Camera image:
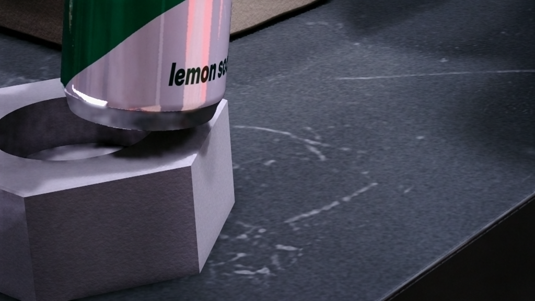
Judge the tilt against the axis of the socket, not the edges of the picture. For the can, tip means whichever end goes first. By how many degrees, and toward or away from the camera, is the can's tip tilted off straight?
5.6 degrees, toward the camera.

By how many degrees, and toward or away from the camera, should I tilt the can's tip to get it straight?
5.6 degrees, away from the camera.

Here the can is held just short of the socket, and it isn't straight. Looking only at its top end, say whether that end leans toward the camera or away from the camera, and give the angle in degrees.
Away from the camera, 5.6°

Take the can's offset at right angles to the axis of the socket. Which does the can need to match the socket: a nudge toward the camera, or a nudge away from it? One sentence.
It needs a nudge away from the camera.

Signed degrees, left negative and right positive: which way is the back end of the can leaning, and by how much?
+8.5°

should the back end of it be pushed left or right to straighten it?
left

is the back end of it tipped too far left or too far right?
right

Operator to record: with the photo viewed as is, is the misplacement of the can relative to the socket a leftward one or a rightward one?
Rightward

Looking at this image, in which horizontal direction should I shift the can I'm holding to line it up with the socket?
To the left.

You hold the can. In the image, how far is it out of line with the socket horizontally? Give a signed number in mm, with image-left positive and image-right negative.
-22.3 mm
